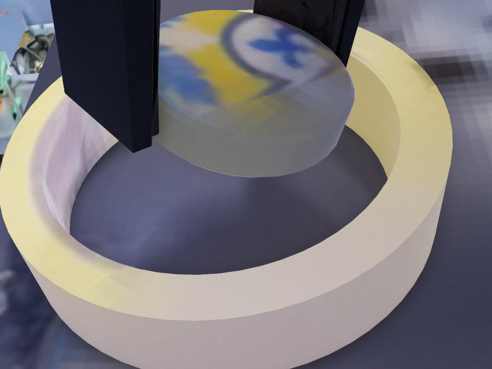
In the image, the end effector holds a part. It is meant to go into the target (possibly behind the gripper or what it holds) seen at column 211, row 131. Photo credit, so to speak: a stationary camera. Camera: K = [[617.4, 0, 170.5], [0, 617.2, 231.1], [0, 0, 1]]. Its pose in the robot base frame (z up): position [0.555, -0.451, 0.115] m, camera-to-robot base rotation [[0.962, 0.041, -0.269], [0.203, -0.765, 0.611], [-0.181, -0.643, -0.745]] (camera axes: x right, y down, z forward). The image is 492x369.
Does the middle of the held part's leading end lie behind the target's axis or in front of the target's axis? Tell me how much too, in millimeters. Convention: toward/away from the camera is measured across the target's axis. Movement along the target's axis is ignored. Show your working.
Lower end at [235, 110], target at [211, 131]
Gap along the axis ≈ 9.0 mm
Pushed straight in, it lands at [239, 142]
Its miss has a component of 16.3 px toward the viewer
Scale that way ≈ 2.92 px/mm
Offset = 16.3 / 2.92 = 5.6 mm
=> in front, 5.6 mm
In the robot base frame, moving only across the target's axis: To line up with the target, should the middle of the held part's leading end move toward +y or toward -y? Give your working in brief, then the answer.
Move to the right ≈ -5.8 mm, along [0.97, 0.25, 0.00]
Move away from the viewer ≈ 5.6 mm, along [-0.25, 0.97, 0.00]
y: -5.8 × 0.25 + 5.6 × 0.97 = 4.0 mm
=> +y
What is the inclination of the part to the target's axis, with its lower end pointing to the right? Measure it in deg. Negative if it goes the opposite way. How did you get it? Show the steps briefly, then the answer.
Lower end at [235, 110]
10 mm back along its center line: [245, 70]
If it were straight, that would be at [230, 71]
The difference has a component of 15.0 px to the right
At about 5.09 px/mm, that's 15.0 / 5.09 = 2.9 mm
Its tail end leans asin(2.9 / 10) = 17° that way, so its lower end points to the left
=> -17
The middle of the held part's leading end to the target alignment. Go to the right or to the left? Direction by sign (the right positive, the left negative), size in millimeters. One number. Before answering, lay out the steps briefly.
Lower end at [235, 110], target at [211, 131]
Gap along the axis ≈ 9.0 mm
Pushed straight in, it lands at [239, 142]
Its miss has a component of 25.8 px to the right
Scale that way ≈ 4.48 px/mm
Offset = 25.8 / 4.48 = 5.8 mm
=> -5.8
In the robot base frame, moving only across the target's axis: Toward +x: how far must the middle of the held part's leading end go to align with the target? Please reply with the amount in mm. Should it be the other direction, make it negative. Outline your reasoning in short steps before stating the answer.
Move to the right ≈ -5.8 mm, along [0.97, 0.25, 0.00]
Move away from the viewer ≈ 5.6 mm, along [-0.25, 0.97, 0.00]
x: -5.8 × 0.97 + 5.6 × -0.25 = -7.0 mm
=> -7.0
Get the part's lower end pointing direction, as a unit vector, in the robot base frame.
[-0.29, -0.06, -0.96]
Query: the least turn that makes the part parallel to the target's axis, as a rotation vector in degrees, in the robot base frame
[4, -17, 0]
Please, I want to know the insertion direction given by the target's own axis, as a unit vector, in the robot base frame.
[0.00, 0.00, -1.00]
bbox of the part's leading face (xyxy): [134, 52, 335, 182]
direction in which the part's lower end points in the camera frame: [-0.12, 0.65, 0.75]
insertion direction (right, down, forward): [0.18, 0.64, 0.74]
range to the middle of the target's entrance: 14.3 cm
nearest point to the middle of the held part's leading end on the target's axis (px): [206, 99]
